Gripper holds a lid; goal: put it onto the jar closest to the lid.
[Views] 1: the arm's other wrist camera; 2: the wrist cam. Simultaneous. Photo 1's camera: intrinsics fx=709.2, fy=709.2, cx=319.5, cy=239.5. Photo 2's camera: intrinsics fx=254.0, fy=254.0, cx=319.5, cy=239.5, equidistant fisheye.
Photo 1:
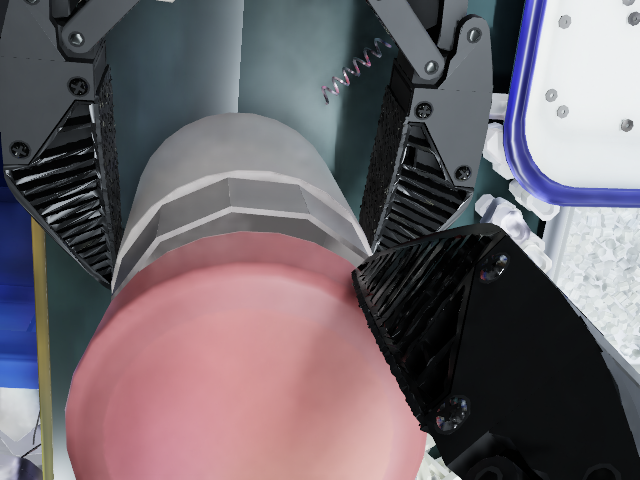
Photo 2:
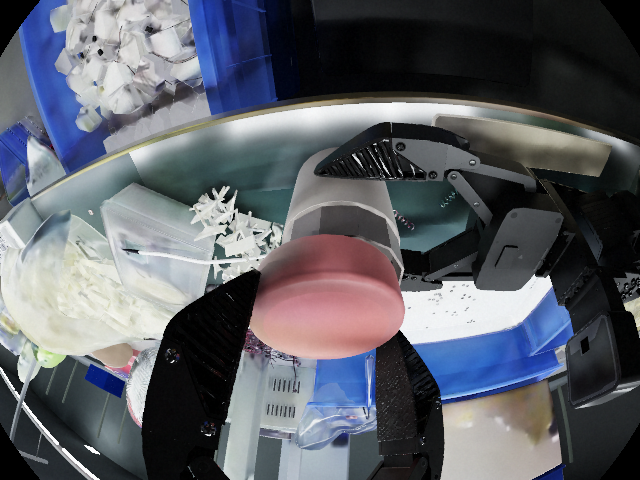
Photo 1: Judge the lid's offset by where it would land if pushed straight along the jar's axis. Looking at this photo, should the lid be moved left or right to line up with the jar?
It should be moved right.

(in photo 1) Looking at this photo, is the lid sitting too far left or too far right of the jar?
It's sitting too far left.

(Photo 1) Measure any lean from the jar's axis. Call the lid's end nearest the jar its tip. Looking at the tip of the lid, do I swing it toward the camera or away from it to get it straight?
Toward

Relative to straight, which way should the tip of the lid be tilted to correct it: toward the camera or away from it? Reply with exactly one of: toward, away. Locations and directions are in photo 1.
toward

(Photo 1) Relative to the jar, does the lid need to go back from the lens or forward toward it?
Forward toward the lens, 8.4 mm.

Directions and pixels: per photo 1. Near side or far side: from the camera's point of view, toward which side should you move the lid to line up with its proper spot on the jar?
Near side

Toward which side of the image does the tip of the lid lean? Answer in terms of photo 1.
Right
